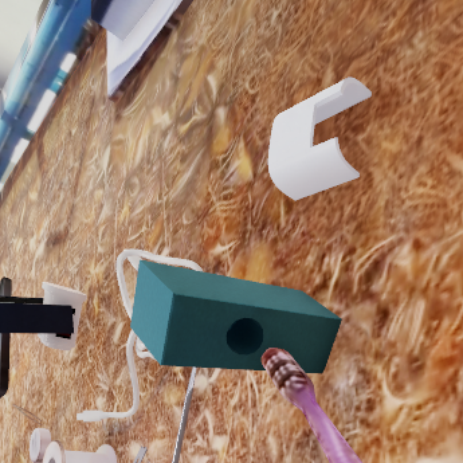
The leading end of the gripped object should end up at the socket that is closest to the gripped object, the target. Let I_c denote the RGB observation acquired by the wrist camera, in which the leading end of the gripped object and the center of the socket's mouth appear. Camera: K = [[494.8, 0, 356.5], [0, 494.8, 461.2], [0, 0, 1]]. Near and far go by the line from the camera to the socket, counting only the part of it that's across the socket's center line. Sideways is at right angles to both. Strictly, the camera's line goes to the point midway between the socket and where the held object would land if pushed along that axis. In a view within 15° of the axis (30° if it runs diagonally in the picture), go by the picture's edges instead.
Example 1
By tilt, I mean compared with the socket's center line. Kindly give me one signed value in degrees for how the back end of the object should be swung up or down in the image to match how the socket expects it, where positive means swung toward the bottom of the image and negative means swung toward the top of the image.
-9°

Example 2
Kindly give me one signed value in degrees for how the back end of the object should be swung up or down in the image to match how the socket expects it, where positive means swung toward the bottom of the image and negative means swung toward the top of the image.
-9°

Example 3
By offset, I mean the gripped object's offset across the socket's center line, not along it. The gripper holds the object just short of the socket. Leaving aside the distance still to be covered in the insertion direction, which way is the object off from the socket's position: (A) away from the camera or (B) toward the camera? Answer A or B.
B

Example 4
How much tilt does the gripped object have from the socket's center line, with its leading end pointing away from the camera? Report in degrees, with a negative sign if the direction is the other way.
3

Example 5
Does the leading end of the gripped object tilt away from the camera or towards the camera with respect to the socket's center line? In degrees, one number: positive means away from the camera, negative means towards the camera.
3

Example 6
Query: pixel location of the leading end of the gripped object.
(272, 354)

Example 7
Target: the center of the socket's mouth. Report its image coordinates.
(245, 337)

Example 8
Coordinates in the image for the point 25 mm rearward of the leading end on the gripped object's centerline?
(295, 388)

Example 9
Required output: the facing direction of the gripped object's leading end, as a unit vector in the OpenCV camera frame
[-0.46, -0.66, 0.60]

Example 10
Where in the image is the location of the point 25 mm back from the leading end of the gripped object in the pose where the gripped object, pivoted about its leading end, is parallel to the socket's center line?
(304, 382)
